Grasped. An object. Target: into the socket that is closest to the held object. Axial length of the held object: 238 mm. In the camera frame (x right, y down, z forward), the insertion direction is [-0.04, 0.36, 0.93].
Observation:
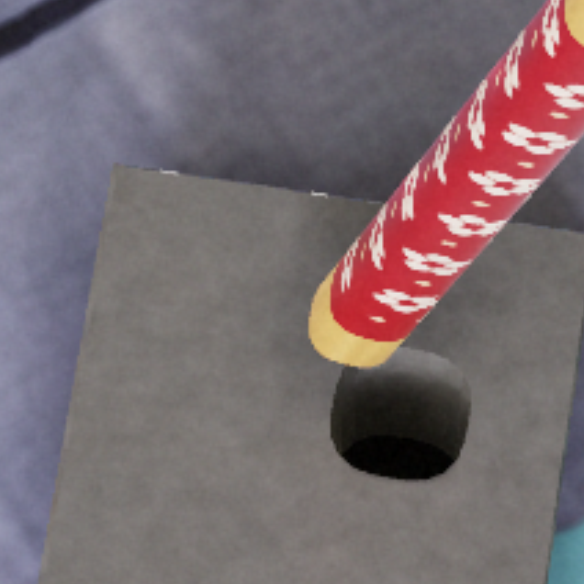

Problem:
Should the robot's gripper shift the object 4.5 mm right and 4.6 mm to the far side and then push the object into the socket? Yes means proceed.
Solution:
No. That move goes the wrong way. Swing the object's rear end 12° left and 2° to the far side, pivoting on its leading end. Move the object 4.5 mm right and 4.6 mm to the near side. Then push it straight in.
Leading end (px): (351, 325)
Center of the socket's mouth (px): (400, 413)
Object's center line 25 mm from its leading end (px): (421, 241)
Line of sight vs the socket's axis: 18°
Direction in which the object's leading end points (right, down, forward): [-0.24, 0.31, 0.92]
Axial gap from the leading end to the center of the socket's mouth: 8.9 mm
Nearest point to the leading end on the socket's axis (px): (402, 380)
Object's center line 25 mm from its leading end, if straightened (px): (355, 224)
